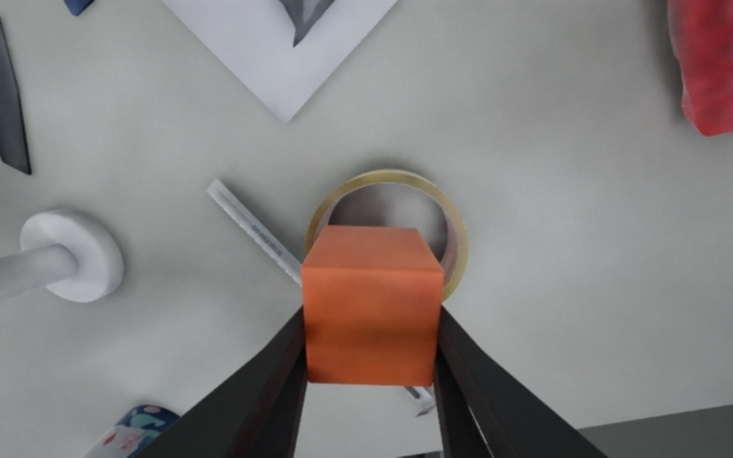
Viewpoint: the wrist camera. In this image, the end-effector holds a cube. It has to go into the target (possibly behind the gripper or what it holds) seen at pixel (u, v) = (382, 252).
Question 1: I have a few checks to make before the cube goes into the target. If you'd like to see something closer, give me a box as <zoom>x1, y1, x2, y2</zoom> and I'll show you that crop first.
<zoom>260, 130, 540, 410</zoom>
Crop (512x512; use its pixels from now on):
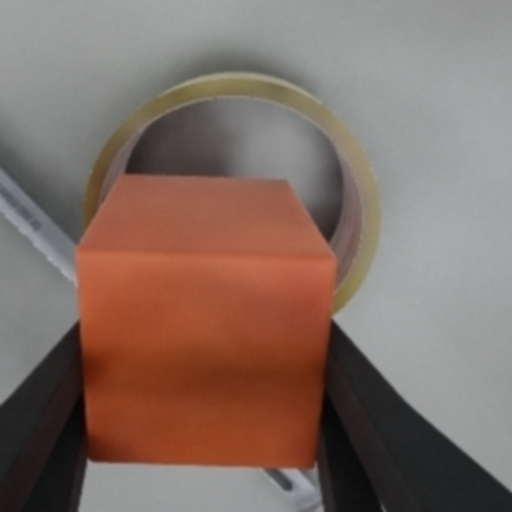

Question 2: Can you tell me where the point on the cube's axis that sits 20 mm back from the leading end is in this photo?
[200, 292]

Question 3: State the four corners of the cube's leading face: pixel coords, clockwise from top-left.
[116, 173], [290, 177], [277, 334], [121, 329]

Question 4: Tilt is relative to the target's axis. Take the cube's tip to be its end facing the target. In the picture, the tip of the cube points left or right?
left

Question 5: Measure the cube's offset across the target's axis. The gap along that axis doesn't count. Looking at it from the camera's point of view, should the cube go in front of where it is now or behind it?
front

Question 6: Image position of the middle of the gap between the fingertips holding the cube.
[202, 328]

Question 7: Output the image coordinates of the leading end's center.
[201, 257]

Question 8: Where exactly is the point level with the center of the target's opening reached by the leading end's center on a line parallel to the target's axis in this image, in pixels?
[202, 252]

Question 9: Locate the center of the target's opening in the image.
[224, 224]
